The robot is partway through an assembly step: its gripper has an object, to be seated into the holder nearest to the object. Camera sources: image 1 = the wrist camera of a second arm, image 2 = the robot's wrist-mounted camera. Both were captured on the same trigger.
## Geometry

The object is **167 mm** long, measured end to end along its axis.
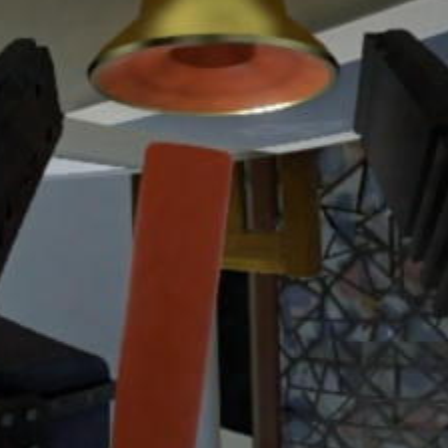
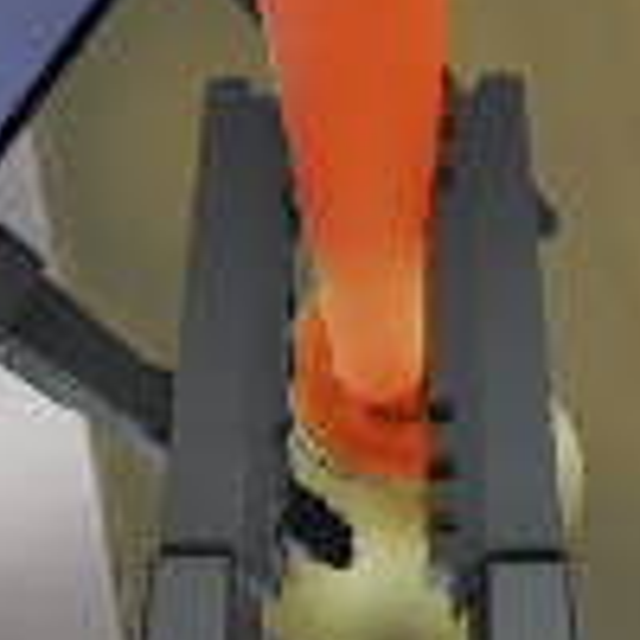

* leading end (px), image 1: (190, 148)
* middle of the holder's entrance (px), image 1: (213, 87)
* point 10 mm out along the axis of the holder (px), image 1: (215, 159)
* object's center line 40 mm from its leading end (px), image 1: (155, 427)
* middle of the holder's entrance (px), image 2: (401, 368)
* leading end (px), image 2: (379, 360)
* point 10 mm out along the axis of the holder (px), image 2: (402, 343)
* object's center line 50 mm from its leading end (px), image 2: (372, 275)
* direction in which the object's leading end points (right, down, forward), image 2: [0.07, 0.14, 0.99]
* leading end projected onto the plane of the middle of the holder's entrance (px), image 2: (379, 381)
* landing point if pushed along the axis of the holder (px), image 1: (189, 84)

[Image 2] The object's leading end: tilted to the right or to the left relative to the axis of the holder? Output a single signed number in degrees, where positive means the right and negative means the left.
1

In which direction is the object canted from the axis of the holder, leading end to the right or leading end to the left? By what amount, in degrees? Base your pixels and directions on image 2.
right, 1 degree

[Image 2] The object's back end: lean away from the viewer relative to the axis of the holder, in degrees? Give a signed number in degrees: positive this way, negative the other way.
-9

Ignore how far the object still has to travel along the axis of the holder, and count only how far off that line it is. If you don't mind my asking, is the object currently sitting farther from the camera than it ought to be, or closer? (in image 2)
closer

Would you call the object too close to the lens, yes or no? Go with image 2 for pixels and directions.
Yes
